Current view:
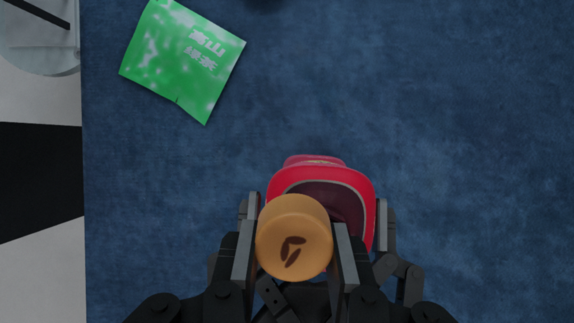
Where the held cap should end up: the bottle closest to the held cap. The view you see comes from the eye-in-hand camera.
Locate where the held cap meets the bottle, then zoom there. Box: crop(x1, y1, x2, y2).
crop(220, 123, 420, 323)
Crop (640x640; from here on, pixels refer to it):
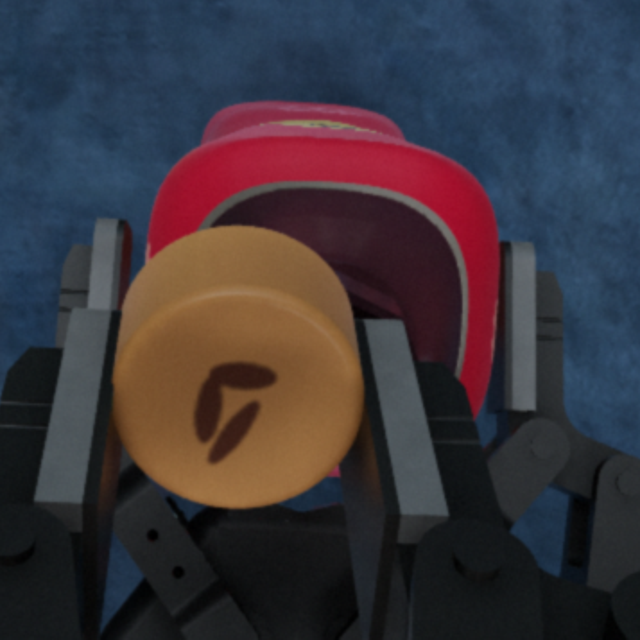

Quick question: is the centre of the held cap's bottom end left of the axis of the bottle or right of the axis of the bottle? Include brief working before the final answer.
Leading end at (236, 331), bottle at (334, 377)
Gap along the axis ≈ 10.6 mm
Pushed straight on, it lands at (238, 315)
Its miss has a component of 96.3 px left
Scale that way ≈ 7.26 px/mm
Offset = 96.3 / 7.26 = 13.3 mm
So: left

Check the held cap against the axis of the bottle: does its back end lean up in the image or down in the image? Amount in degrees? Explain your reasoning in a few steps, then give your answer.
Leading end at (236, 331)
10 mm back along its center line: (237, 370)
If it were straight, that would be at (234, 349)
The difference has a component of 22.1 px down in the image
At about 8.1 px/mm, that's 22.1 / 8.1 = 2.7 mm
Its back end leans asin(2.7 / 10) = 16° that way, so its leading end points up in the image
So: down, 16 deg

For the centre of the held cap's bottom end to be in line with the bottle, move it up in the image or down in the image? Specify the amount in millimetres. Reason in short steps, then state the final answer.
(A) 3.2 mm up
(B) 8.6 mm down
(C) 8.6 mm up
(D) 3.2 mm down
Leading end at (236, 331), bottle at (334, 377)
Gap along the axis ≈ 10.6 mm
Pushed straight on, it lands at (238, 315)
Its miss has a component of 61.5 px up in the image
Scale that way ≈ 7.18 px/mm
Offset = 61.5 / 7.18 = 8.6 mm
So: B

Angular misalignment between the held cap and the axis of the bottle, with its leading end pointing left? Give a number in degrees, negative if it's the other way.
+2

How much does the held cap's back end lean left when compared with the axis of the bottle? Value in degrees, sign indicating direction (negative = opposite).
-2

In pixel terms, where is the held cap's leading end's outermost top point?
(236, 224)

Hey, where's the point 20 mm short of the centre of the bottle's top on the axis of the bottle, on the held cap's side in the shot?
(342, 418)

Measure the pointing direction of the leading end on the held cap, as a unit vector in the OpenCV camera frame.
[0.01, -0.32, 0.95]

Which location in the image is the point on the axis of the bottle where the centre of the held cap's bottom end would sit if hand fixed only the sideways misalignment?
(338, 398)
